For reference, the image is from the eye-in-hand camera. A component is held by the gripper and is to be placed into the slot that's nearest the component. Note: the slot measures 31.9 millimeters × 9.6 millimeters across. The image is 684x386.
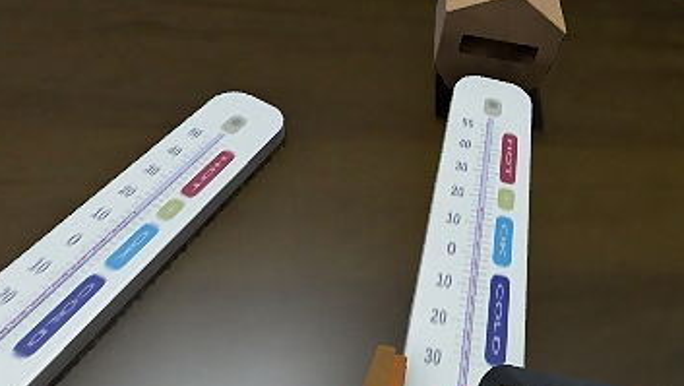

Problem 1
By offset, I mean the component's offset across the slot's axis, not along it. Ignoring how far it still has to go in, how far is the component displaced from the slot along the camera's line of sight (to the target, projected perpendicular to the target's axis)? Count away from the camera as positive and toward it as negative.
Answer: +7.7 mm
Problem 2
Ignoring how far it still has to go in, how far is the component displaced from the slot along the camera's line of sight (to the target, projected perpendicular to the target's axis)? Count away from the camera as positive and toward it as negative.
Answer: +7.7 mm
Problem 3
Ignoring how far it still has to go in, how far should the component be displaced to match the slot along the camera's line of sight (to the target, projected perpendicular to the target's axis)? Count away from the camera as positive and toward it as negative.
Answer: -7.7 mm
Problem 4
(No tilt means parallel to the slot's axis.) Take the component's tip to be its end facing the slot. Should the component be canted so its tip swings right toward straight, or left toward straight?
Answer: Left
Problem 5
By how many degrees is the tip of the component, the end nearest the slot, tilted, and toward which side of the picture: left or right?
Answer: 7° to the right
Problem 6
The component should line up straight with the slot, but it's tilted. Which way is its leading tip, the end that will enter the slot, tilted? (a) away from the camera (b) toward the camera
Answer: a
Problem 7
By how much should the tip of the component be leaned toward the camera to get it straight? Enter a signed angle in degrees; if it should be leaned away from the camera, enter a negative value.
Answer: 2°
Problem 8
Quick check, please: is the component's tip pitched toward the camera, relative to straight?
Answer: No
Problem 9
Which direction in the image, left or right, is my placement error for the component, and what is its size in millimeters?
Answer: Left, 3.4 mm
